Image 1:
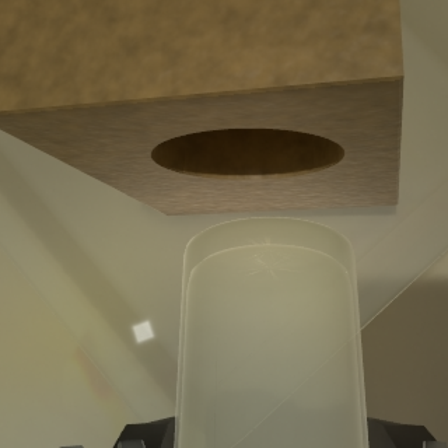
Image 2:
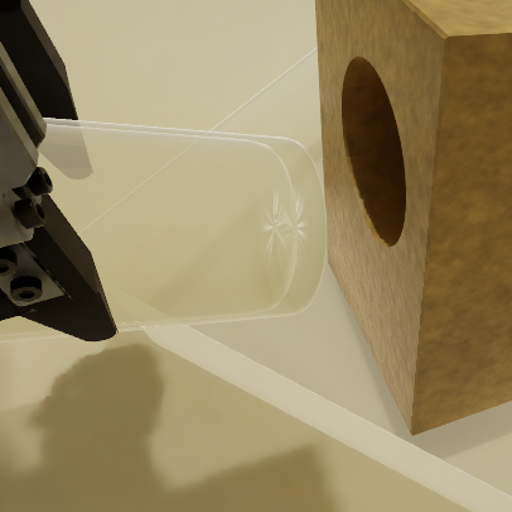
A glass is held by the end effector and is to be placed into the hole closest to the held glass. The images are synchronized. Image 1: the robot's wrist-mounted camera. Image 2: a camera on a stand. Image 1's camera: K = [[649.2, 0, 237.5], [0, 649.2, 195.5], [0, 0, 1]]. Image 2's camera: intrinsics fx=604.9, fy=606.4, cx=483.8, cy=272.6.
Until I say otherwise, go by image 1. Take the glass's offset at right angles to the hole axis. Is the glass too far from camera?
Yes
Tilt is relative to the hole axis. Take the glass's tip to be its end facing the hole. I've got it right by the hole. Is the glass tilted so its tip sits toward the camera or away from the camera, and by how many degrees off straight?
Tip away from the camera, 14°
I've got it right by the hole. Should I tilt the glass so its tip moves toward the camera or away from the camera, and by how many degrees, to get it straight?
Tip toward the camera, 14°
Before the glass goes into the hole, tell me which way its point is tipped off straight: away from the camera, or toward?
Away
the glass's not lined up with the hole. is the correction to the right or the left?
to the left
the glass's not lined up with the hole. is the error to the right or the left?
to the right
